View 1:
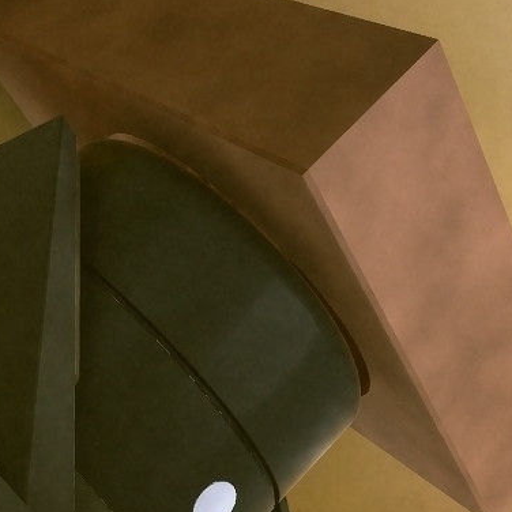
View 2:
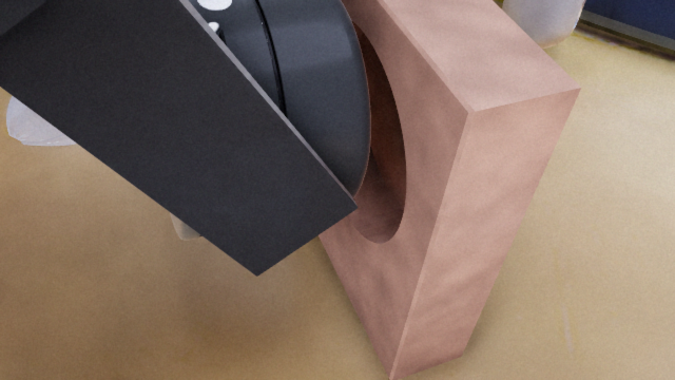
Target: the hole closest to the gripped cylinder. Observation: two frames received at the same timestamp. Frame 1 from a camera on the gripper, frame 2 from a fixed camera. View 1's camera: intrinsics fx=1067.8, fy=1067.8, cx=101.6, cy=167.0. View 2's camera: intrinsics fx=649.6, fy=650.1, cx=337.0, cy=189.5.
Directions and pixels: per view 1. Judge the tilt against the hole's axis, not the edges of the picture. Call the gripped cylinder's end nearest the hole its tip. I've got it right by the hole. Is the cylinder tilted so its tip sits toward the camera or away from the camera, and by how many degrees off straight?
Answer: Tip away from the camera, 3°
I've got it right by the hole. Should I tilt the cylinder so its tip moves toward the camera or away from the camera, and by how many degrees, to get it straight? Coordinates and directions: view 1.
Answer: Tip toward the camera, 3°
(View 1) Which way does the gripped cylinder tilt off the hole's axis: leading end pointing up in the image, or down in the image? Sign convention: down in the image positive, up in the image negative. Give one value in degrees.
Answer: 0
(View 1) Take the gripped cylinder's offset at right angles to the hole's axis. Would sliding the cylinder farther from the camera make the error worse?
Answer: No
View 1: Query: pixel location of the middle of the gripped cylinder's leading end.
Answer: (223, 271)
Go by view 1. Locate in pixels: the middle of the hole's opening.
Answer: (229, 266)
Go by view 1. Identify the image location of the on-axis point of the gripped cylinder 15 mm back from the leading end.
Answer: (152, 340)
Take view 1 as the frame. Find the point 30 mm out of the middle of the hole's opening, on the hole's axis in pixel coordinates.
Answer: (94, 402)
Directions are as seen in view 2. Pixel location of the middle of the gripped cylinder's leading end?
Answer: (329, 94)
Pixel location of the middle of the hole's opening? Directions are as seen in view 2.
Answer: (352, 132)
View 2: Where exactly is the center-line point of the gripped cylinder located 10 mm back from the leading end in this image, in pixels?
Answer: (290, 99)
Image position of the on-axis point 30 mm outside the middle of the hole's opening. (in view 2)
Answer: (233, 158)
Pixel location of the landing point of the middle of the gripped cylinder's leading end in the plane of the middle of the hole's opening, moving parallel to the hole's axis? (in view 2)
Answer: (343, 91)
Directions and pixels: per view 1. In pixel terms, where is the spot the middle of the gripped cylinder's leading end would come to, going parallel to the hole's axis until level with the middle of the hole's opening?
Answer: (240, 254)
